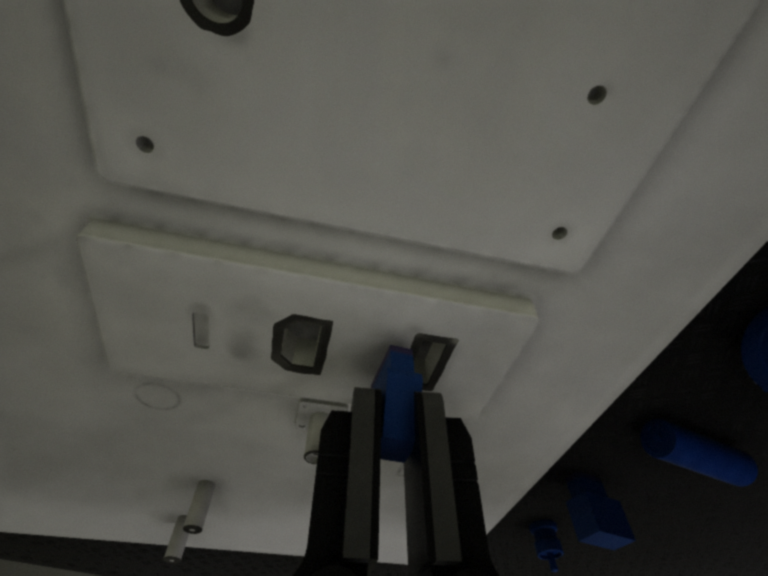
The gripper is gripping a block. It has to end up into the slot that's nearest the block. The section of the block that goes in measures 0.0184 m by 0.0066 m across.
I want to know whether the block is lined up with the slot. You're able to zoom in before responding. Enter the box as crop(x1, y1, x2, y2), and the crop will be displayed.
crop(290, 310, 490, 510)
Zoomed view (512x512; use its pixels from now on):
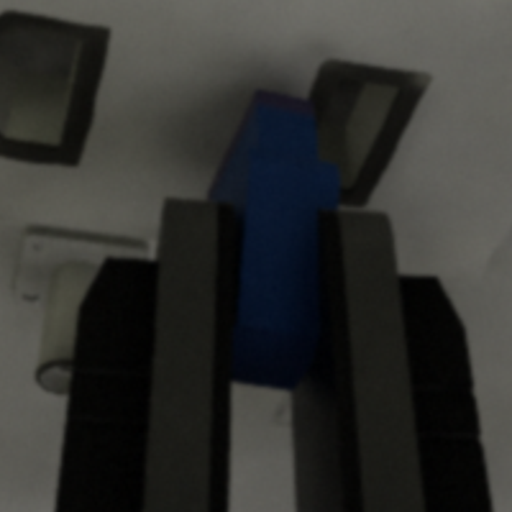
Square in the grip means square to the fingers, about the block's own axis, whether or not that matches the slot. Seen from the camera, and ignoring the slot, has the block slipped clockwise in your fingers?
Yes
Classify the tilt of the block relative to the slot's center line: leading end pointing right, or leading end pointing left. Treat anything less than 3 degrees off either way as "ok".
ok
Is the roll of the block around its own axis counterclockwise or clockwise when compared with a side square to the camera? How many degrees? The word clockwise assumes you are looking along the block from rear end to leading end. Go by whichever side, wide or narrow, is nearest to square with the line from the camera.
20 degrees clockwise
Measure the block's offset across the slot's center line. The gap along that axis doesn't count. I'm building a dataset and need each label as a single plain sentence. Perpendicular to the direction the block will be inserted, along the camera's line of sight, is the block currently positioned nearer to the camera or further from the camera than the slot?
It is positioned nearer to the camera.
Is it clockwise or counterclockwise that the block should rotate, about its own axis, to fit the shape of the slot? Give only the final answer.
Counterclockwise
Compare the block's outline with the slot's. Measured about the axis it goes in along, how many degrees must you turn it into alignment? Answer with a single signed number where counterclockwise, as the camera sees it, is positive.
+4 degrees
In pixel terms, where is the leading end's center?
(258,148)
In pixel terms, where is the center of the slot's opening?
(346,138)
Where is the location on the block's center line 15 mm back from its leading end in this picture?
(262,261)
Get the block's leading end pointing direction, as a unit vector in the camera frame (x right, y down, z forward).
[-0.01, -0.63, 0.78]
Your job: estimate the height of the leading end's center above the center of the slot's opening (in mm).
3.0
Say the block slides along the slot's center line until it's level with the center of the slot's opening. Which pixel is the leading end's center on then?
(257,128)
